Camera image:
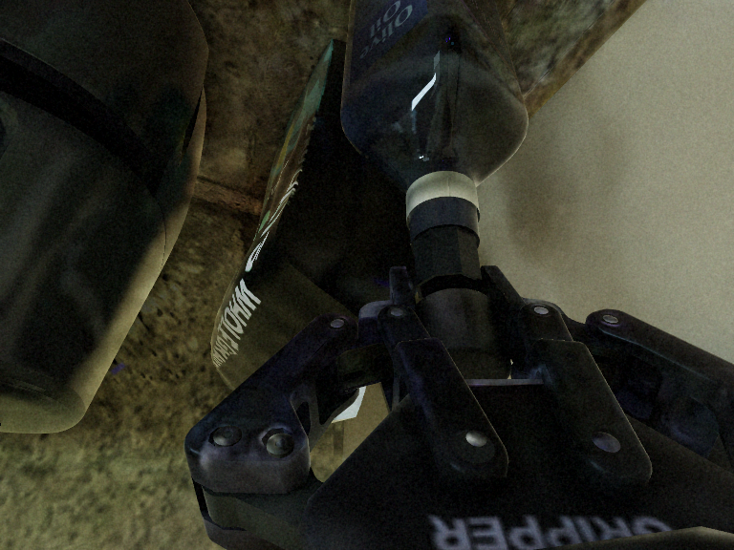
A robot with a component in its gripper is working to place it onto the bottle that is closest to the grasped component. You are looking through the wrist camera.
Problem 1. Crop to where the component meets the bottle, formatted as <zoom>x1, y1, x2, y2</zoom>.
<zoom>330, 220, 540, 430</zoom>
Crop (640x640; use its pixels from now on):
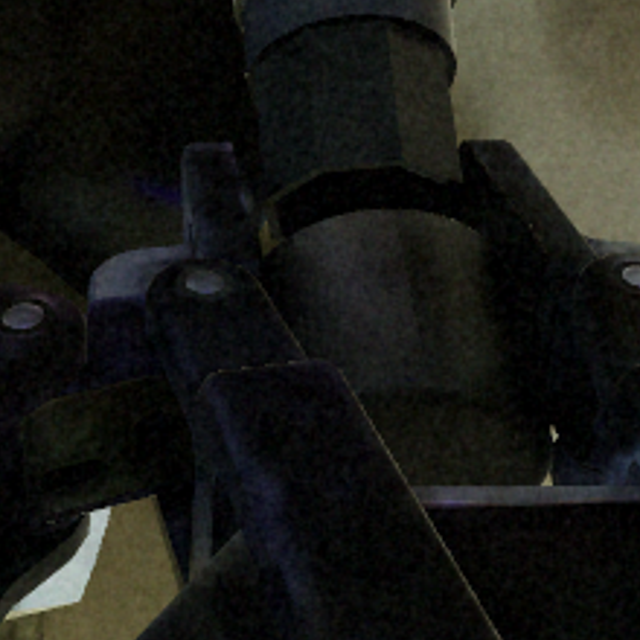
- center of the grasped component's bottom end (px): [372, 298]
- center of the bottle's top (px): [363, 212]
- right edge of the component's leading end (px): [505, 281]
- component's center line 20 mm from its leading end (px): [397, 434]
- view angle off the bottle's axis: 61.5 degrees
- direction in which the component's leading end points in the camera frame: [0.01, -0.69, 0.72]
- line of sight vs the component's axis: 50.6 degrees
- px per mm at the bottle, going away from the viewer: 3.7
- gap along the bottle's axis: 13 mm
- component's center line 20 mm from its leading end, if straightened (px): [387, 456]
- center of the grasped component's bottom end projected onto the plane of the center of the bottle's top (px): [363, 208]
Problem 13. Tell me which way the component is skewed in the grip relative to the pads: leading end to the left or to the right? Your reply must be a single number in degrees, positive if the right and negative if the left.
+0.5
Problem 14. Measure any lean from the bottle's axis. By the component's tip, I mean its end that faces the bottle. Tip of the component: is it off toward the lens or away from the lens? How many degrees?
Away from the lens, 15.0°
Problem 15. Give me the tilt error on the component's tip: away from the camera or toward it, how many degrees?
Away from the camera, 15.0°
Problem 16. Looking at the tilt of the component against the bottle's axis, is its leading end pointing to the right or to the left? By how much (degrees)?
left, 3.8 degrees
